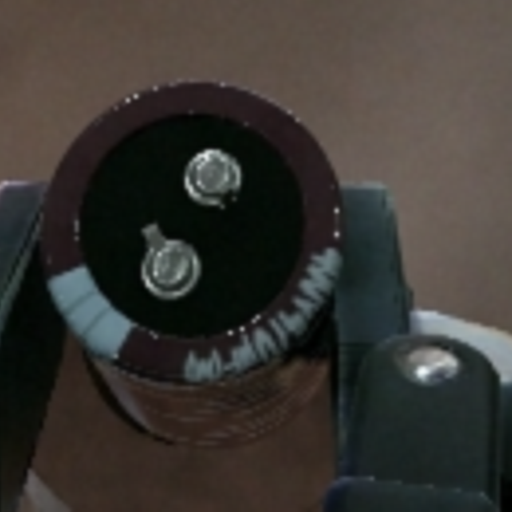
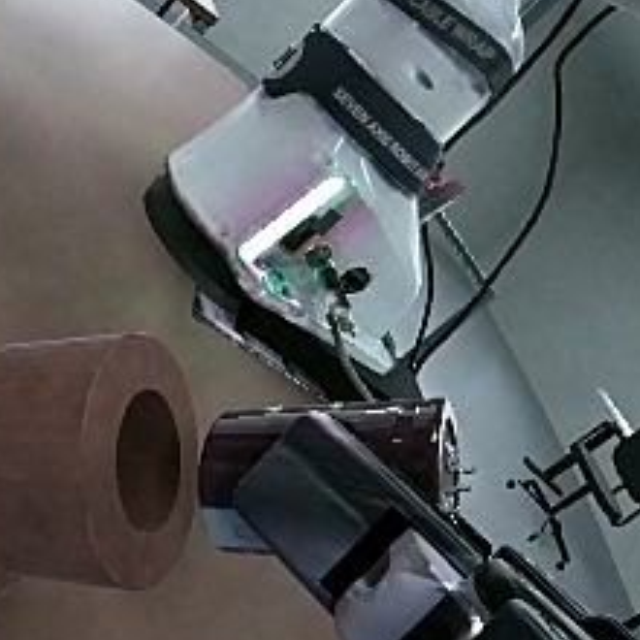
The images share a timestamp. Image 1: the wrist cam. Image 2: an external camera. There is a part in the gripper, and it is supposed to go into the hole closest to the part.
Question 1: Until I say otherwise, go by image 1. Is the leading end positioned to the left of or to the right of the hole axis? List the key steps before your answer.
Leading end at (217, 323), hole at (196, 325)
Gap along the axis ≈ 18.3 mm
Pushed straight in, it lands at (204, 356)
Its miss has a component of 9.4 px to the right
Scale that way ≈ 7.18 px/mm
Offset = 9.4 / 7.18 = 1.3 mm
=> Right
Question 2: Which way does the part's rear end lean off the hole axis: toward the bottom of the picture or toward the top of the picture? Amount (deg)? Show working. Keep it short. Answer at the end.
Leading end at (217, 323)
30 mm back along its center line: (201, 261)
If it were straight, that would be at (242, 256)
The difference has a component of 6.2 px toward the bottom of the picture
At about 9.22 px/mm, that's 6.2 / 9.22 = 0.7 mm
Its rear end leans asin(0.7 / 30) = 1° that way, so its leading end points toward the top of the picture
=> Down, 1°
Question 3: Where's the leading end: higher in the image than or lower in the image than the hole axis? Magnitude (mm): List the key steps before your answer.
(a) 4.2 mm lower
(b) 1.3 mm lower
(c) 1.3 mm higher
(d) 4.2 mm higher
Leading end at (217, 323), hole at (196, 325)
Gap along the axis ≈ 18.3 mm
Pushed straight in, it lands at (204, 356)
Its miss has a component of 30.8 px toward the bottom of the picture
Scale that way ≈ 7.4 px/mm
Offset = 30.8 / 7.4 = 4.2 mm
=> a
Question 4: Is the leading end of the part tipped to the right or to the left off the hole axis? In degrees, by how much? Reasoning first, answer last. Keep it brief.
Leading end at (217, 323)
30 mm back along its center line: (201, 261)
If it were straight, that would be at (242, 256)
The difference has a component of 40.6 px to the left
At about 9.21 px/mm, that's 40.6 / 9.21 = 4.4 mm
Its rear end leans asin(4.4 / 30) = 8° that way, so its leading end points to the right
=> Right, 8°
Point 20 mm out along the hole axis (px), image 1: (208, 286)
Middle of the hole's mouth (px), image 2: (151, 461)
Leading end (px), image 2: (232, 481)
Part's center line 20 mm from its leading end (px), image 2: (322, 482)
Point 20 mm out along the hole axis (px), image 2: (238, 461)
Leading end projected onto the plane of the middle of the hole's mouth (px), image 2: (153, 480)
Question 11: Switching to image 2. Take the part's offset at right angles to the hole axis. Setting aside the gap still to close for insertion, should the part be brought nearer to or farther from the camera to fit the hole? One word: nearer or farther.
nearer
